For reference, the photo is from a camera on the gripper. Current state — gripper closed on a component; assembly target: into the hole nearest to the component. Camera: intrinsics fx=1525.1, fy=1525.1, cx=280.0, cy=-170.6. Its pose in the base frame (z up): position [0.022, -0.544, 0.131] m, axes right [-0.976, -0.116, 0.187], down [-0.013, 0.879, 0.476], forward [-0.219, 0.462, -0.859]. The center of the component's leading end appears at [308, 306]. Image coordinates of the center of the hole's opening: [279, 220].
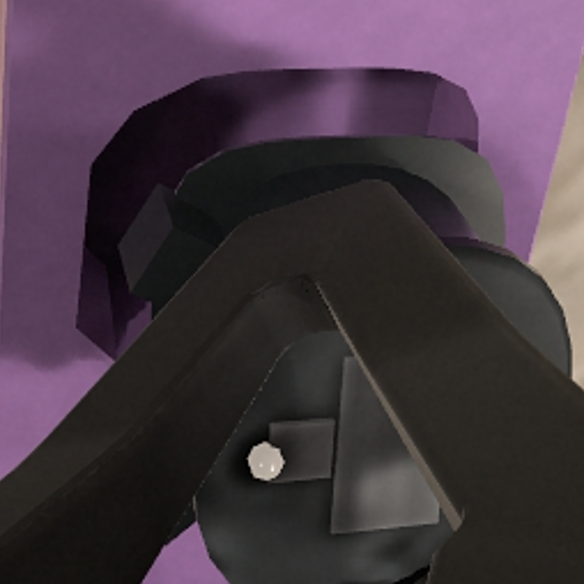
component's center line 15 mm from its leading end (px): [351, 398]
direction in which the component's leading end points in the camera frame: [-0.23, -0.23, 0.95]
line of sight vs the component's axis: 34°
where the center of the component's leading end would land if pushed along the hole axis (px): [292, 248]
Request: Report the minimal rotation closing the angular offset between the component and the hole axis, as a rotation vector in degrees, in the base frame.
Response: [-15, 1, 0]
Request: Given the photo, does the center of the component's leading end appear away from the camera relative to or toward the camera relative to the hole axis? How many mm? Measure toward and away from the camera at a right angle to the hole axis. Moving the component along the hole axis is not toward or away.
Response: 4 mm away
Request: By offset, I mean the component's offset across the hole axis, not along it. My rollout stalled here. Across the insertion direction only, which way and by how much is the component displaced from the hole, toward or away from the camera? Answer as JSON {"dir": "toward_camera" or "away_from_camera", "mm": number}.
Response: {"dir": "away_from_camera", "mm": 4}
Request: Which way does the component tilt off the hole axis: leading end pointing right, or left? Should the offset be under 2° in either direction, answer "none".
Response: left
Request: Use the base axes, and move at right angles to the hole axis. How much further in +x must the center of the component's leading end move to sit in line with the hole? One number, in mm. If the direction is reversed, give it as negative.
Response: 2
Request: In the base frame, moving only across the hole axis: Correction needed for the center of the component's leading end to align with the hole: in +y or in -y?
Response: -y
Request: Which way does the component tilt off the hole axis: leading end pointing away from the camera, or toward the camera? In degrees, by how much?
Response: 14° away
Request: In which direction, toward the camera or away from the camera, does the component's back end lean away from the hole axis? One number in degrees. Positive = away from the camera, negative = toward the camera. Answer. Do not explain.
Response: -14
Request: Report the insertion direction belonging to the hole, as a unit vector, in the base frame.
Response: [0.00, 0.00, -1.00]
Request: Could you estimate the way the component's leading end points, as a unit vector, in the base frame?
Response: [0.02, 0.26, -0.97]
